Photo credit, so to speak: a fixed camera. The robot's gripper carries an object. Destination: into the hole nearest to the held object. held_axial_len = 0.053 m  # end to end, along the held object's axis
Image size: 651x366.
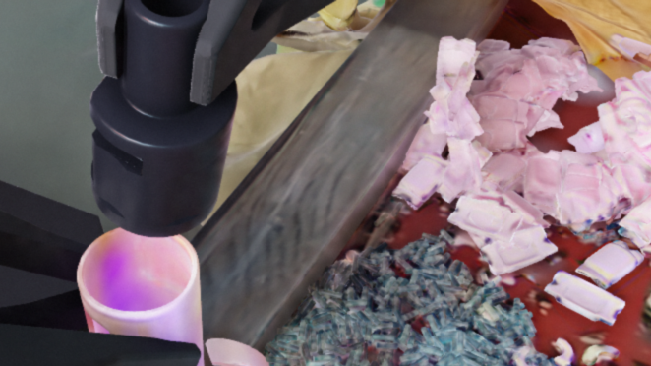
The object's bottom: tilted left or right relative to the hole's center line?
Left
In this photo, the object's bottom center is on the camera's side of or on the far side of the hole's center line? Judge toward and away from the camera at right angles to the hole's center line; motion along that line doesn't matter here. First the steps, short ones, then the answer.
Bottom at (155, 185), hole at (137, 267)
Gap along the axis ≈ 32.6 mm
Pushed straight in, it lands at (165, 282)
Its miss has a component of 18.5 px towards the camera
Scale that way ≈ 3.02 px/mm
Offset = 18.5 / 3.02 = 6.1 mm
So: Camera's side
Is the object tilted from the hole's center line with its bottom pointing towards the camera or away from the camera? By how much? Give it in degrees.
13° away
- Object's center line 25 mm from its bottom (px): (161, 109)
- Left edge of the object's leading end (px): (91, 189)
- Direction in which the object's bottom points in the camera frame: [-0.10, 0.46, 0.88]
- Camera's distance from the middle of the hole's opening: 19.7 cm
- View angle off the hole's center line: 42°
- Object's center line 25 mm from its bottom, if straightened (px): (145, 88)
